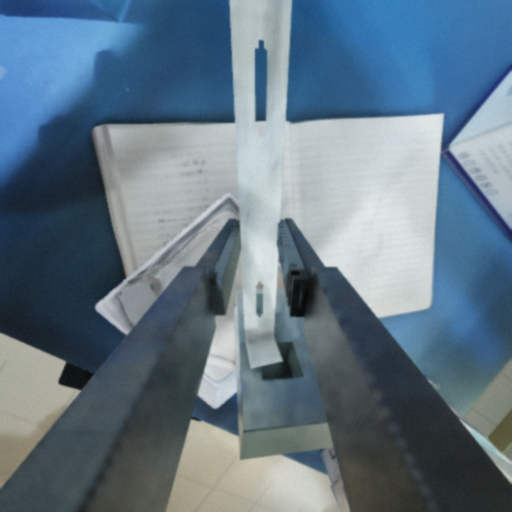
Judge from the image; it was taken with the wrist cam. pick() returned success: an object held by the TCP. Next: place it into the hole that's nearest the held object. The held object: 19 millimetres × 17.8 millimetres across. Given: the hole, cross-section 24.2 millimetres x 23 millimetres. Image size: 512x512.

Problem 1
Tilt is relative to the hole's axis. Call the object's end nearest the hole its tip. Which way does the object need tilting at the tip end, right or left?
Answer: Left

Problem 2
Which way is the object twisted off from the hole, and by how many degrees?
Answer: Counterclockwise, 6°

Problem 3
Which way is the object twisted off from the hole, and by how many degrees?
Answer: Counterclockwise, 6°

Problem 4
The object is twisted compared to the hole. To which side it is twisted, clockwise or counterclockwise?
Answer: Counterclockwise

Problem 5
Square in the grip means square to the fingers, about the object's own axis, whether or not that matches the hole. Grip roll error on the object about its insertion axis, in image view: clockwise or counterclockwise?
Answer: counterclockwise

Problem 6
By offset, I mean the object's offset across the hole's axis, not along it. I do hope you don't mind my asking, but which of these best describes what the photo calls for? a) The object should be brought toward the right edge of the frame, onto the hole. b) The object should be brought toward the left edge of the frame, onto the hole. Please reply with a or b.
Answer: a

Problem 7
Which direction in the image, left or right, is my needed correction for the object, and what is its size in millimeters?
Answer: Right, 10.0 mm
